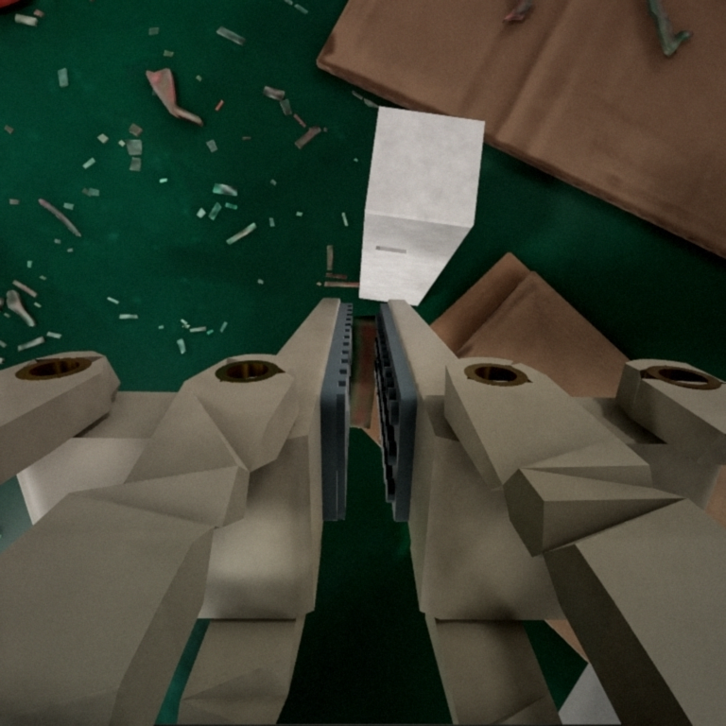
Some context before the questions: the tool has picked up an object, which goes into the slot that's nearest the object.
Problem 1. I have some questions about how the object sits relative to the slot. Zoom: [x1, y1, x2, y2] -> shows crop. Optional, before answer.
[260, 220, 550, 510]
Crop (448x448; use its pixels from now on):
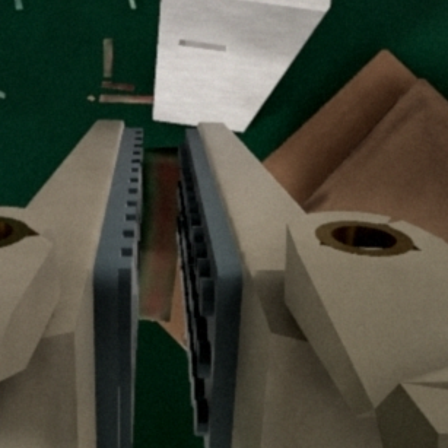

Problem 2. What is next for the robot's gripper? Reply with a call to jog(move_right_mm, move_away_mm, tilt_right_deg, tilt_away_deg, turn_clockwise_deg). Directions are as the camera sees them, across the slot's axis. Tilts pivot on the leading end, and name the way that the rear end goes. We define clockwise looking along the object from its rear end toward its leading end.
jog(3.7, 3.3, -1, 0, 3)
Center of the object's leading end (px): (168, 144)
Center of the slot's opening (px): (203, 45)
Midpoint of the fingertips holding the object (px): (159, 188)
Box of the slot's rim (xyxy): [178, 39, 228, 52]
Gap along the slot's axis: 19.1 mm
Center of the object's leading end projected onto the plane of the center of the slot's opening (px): (183, 36)
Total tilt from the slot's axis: 1°
